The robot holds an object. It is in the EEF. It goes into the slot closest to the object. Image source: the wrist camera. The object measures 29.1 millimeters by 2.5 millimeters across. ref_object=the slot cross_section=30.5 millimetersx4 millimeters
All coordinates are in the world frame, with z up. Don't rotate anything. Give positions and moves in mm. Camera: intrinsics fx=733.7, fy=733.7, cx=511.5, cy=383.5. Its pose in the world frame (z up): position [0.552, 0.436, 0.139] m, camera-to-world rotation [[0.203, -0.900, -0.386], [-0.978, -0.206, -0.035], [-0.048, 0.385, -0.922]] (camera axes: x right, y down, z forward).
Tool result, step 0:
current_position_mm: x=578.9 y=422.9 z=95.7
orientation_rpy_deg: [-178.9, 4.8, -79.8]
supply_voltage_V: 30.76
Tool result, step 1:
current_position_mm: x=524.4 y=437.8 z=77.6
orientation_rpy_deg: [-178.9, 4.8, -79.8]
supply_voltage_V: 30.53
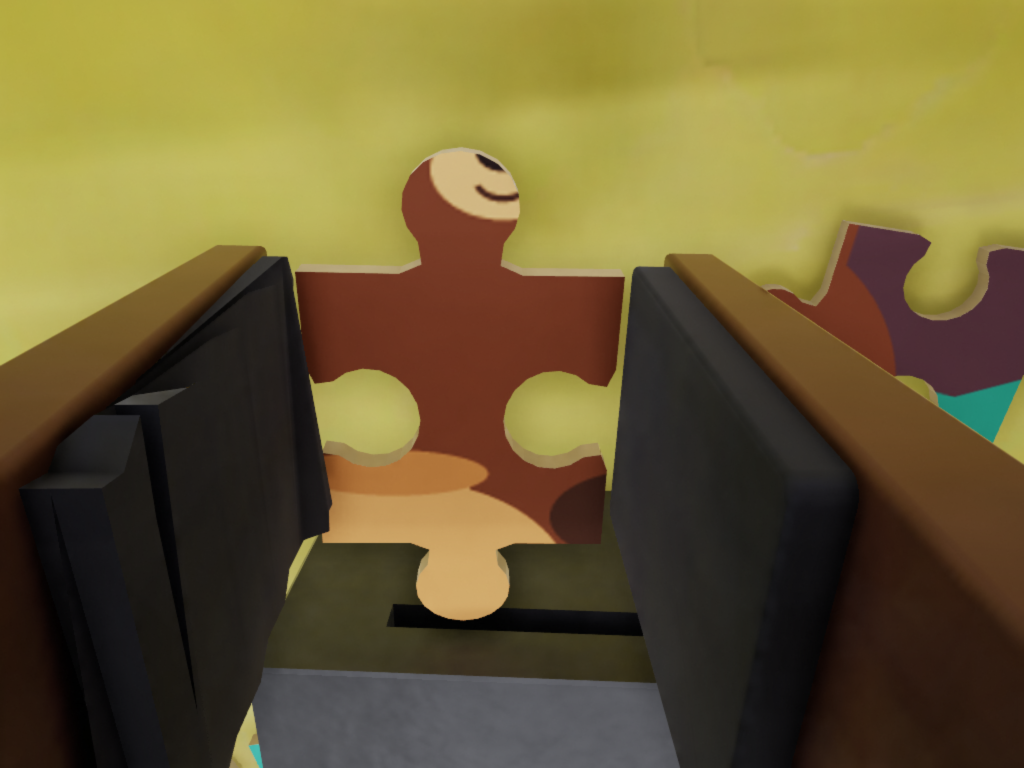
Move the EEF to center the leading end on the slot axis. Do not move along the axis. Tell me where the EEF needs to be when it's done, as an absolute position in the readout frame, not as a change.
x=525.6 y=431.6 z=75.3
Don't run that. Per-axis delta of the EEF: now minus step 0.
x=-54.5 y=14.9 z=-18.1
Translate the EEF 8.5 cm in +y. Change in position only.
x=0.0 y=85.0 z=0.0
